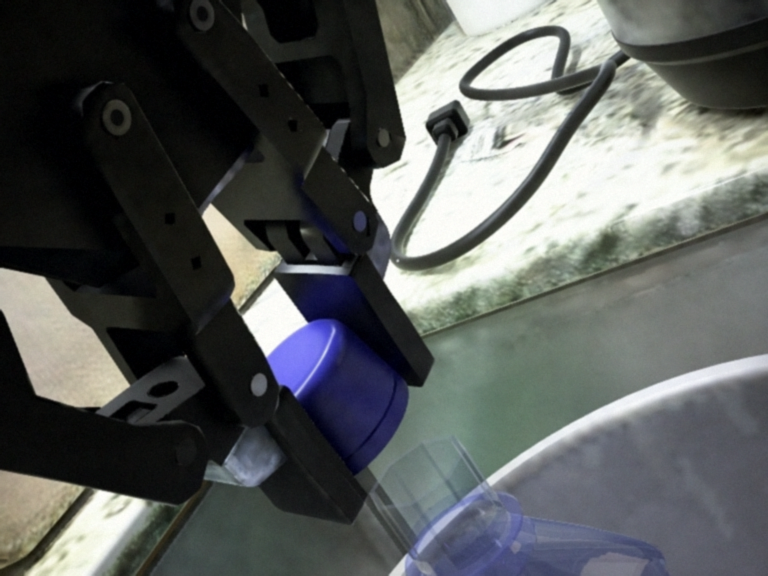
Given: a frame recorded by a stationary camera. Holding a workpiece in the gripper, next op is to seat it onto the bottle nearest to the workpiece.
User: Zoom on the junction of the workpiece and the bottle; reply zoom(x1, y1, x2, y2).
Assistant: zoom(190, 216, 550, 576)
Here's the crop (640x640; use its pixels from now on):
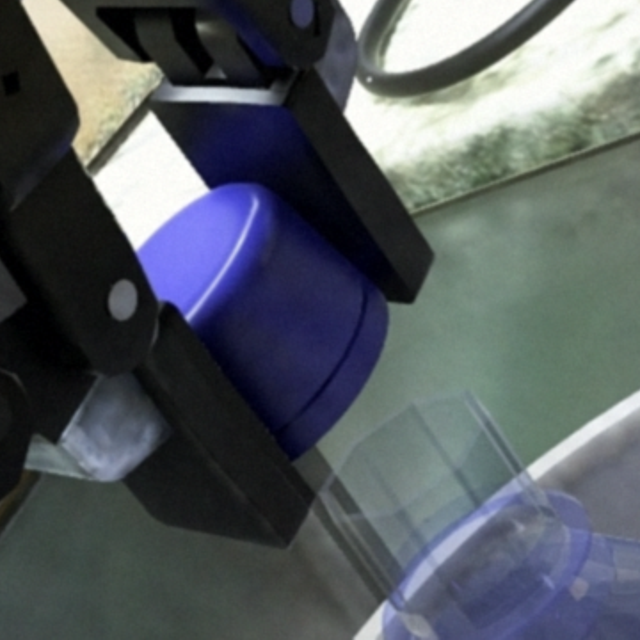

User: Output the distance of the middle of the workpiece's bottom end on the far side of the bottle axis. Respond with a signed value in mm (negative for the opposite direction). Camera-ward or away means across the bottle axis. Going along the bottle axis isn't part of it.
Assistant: -5.4

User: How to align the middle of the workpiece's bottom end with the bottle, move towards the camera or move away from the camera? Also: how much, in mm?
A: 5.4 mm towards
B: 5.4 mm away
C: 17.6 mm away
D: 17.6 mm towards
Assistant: B

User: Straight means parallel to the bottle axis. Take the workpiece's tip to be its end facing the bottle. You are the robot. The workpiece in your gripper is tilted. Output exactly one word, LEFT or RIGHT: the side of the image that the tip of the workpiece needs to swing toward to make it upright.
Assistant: LEFT

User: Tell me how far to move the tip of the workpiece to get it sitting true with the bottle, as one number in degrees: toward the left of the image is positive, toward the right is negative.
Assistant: 11°

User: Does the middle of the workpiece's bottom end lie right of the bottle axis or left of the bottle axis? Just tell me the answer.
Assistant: left

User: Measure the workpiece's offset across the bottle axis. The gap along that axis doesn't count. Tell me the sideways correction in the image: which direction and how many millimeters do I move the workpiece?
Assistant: Right, 6.4 mm

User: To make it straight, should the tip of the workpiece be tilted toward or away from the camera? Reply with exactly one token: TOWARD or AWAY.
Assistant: TOWARD
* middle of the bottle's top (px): [403, 454]
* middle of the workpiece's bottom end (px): [292, 381]
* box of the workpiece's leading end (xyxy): [199, 282, 388, 486]
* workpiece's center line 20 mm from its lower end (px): [182, 281]
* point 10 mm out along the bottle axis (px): [363, 396]
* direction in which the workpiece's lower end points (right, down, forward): [0.65, 0.66, 0.38]
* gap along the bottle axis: 19.7 mm
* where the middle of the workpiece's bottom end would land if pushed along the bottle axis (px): [373, 498]
